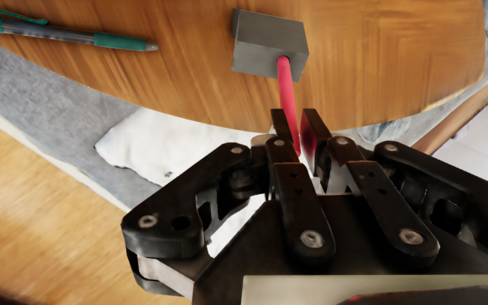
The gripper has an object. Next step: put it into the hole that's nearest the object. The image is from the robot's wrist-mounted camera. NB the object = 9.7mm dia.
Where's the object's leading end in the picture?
[282, 60]
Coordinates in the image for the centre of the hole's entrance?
[283, 61]
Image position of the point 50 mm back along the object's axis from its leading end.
[287, 100]
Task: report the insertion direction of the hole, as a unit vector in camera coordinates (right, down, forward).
[0.04, -0.74, 0.67]
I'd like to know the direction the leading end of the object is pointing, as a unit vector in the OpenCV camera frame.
[0.03, -0.73, 0.68]
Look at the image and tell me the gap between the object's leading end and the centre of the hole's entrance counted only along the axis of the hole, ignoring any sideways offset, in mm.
1 mm
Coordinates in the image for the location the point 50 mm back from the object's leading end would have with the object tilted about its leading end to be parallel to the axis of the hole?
[286, 101]
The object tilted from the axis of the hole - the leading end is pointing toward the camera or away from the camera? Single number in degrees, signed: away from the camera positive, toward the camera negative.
1
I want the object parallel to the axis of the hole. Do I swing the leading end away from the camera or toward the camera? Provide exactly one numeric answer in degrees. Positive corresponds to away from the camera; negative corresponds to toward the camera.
-1
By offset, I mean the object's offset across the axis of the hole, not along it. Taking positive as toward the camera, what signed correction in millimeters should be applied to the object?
-2 mm
